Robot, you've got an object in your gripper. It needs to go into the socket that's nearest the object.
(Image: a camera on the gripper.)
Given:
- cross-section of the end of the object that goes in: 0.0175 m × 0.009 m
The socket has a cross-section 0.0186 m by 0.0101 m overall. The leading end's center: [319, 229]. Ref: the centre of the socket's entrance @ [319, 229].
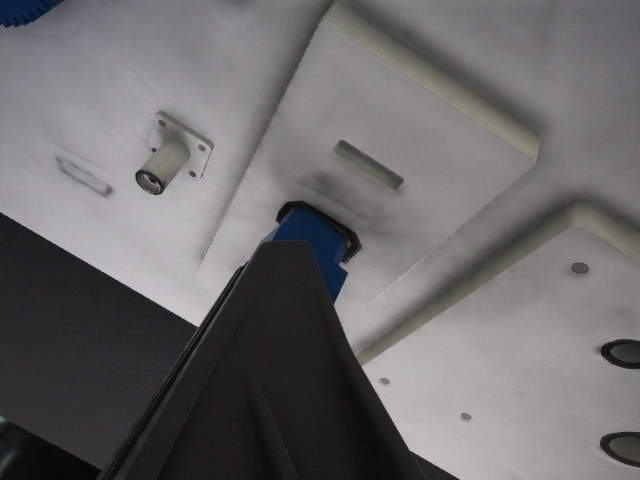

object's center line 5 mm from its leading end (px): [312, 242]
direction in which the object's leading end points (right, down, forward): [0.37, -0.69, 0.62]
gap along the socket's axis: 1.8 mm
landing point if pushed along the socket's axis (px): [321, 224]

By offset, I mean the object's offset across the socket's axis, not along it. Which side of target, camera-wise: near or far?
Near.

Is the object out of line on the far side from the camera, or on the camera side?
On the camera side, 2.6 mm.

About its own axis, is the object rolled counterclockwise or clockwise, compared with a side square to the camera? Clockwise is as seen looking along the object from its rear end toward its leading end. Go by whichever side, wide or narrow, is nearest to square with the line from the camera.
clockwise

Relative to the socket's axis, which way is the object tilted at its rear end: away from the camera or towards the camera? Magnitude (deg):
towards, 1°

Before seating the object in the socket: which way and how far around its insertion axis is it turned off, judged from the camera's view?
clockwise 10°

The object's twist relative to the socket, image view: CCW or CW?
CW

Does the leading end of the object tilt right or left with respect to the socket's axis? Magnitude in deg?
right, 1°
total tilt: 1°
